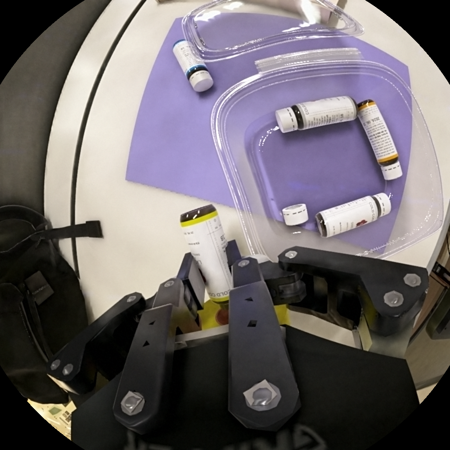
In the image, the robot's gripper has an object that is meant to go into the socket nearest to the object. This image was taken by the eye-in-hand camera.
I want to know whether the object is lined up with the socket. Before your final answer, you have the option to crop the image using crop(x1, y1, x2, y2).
crop(130, 200, 300, 370)
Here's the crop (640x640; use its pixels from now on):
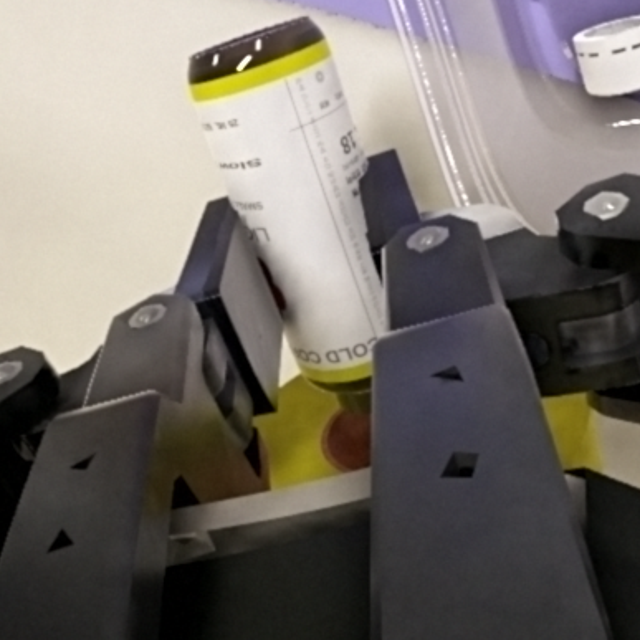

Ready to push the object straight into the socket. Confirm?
Yes. It's lined up and straight, so push it straight in.

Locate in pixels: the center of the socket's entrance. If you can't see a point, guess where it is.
(398, 422)

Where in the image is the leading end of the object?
(375, 387)

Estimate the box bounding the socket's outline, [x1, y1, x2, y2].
[326, 378, 471, 472]

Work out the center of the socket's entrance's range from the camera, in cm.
14.1 cm

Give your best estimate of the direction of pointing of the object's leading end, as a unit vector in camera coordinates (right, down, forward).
[0.30, 0.94, 0.18]

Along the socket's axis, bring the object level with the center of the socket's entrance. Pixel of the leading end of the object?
(390, 426)
